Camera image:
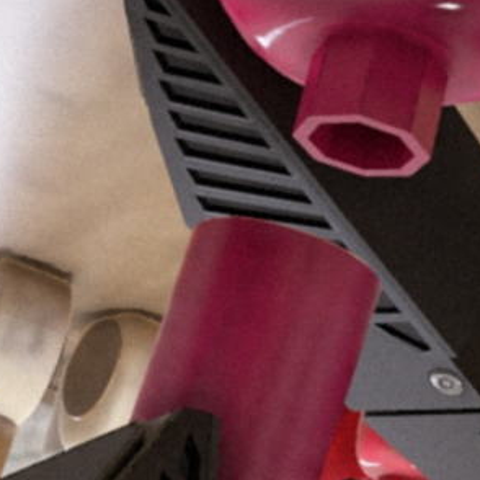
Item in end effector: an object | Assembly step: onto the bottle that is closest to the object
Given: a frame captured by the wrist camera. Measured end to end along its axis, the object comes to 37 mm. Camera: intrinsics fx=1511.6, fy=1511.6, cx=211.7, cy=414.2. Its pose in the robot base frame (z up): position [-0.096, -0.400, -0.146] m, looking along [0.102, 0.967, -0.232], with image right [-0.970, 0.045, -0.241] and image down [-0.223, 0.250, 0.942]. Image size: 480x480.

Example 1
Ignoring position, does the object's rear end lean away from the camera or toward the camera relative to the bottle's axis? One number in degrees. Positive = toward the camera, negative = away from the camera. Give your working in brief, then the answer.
If it were straight, the object would be seen about 70° from end-on
It's seen about 74° from end-on
Its rear end leans 74 - 70 = 4° away from the camera, so its leading end points toward the camera
Answer: -4
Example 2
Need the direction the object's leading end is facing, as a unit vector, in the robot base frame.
[-0.08, -0.07, -0.99]
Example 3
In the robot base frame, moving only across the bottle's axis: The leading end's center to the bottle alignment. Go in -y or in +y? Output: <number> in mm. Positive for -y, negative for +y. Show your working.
Move right ≈ 4.2 mm, along [-1.00, 0.07, 0.00]
Move away from the camera ≈ 6.3 mm, along [0.07, 1.00, 0.00]
y: 4.2 × 0.07 + 6.3 × 1.0 = 6.6 mm
Answer: -6.6
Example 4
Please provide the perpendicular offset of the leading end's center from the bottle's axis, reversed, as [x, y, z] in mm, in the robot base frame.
[-3.8, 6.5, 0.0]
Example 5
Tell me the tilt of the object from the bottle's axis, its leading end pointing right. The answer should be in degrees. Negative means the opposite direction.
4
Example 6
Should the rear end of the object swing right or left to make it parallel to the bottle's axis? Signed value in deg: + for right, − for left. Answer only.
4
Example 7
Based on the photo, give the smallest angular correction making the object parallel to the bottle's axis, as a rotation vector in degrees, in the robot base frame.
[4, -4, 0]
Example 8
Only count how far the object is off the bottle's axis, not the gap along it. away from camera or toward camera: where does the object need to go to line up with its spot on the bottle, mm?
away from camera, 6.3 mm
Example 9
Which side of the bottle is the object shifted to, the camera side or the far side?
The camera side, 6.3 mm.
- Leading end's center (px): [288, 254]
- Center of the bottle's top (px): [361, 147]
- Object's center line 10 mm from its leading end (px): [255, 356]
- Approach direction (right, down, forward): [0.24, -0.94, 0.23]
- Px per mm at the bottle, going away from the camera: 4.3
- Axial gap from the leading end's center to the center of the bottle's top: 14.7 mm
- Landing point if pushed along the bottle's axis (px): [325, 109]
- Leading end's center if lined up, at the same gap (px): [327, 287]
